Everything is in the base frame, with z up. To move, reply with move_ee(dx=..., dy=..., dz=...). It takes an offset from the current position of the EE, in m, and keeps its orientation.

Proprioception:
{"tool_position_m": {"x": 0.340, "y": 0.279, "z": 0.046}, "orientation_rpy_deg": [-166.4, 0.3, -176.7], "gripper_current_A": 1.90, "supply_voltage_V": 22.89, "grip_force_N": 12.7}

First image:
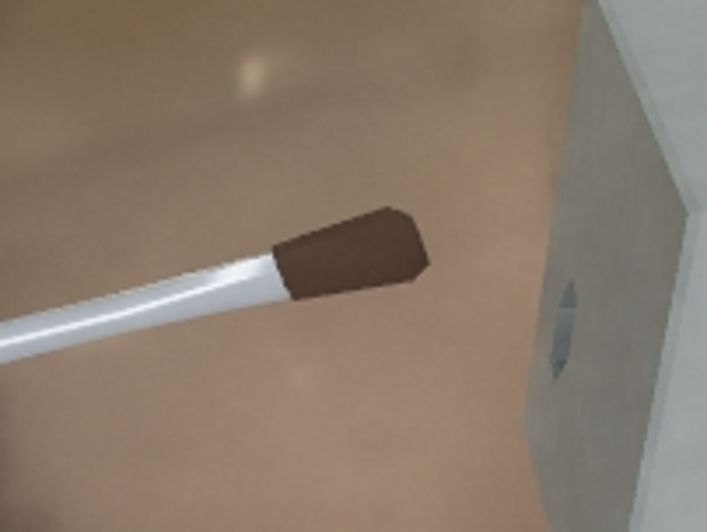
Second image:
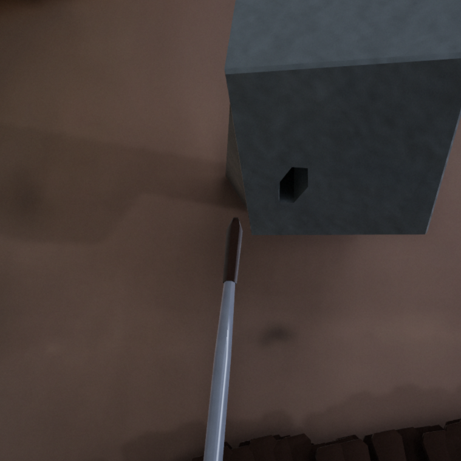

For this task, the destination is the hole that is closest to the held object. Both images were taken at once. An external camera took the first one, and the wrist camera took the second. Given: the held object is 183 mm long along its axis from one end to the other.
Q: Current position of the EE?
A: {"x": 0.340, "y": 0.279, "z": 0.046}

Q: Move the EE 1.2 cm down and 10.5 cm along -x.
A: move_ee(dx=-0.105, dy=0.000, dz=-0.012)
